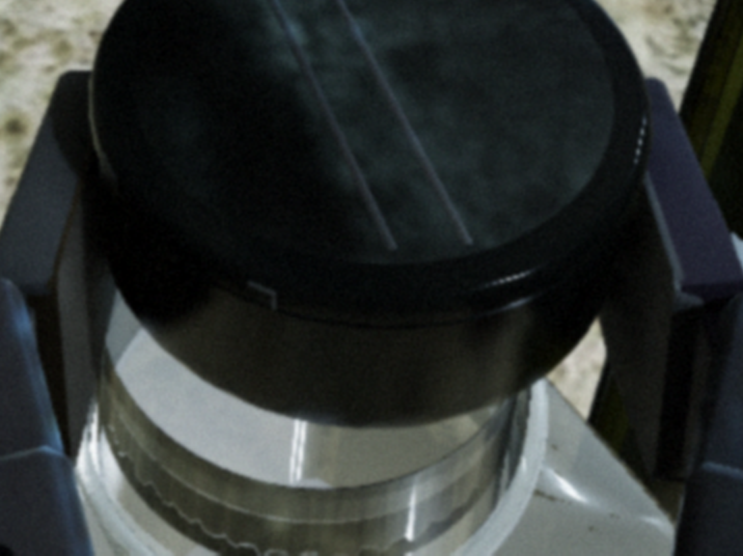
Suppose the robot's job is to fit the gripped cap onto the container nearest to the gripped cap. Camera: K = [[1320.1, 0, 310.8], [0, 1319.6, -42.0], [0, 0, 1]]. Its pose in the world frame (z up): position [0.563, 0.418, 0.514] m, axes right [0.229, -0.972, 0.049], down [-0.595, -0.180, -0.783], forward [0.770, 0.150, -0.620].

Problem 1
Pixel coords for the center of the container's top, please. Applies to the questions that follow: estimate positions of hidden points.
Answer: (314, 289)

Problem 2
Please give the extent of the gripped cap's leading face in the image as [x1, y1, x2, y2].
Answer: [101, 26, 615, 433]

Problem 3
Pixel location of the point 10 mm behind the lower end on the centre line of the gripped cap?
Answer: (365, 135)

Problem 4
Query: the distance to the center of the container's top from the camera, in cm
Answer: 14.7 cm

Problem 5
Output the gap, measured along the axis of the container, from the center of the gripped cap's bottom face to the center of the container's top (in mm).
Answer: 9

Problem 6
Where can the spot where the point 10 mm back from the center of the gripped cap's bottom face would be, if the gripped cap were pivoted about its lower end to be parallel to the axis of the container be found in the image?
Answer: (365, 133)

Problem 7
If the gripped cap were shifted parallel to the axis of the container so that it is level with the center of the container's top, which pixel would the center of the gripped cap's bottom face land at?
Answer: (352, 253)

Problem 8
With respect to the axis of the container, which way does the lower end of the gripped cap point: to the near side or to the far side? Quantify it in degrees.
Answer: 1° to the far side

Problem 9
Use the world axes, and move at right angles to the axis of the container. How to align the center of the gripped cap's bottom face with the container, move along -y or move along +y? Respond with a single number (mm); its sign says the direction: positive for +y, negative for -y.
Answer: 3

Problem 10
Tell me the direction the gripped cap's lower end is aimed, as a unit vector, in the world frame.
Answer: [0.02, 0.00, -1.00]

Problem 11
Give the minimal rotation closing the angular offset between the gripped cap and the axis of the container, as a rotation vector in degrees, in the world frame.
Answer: [0, 1, 0]

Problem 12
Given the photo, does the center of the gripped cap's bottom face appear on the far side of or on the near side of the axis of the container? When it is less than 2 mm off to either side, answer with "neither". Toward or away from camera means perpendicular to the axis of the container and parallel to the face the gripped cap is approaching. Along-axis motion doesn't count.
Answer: far side

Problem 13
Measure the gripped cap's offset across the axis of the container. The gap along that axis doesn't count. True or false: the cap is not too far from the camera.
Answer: False

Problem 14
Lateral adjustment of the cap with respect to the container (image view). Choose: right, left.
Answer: Left

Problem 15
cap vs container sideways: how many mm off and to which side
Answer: 4 mm, right
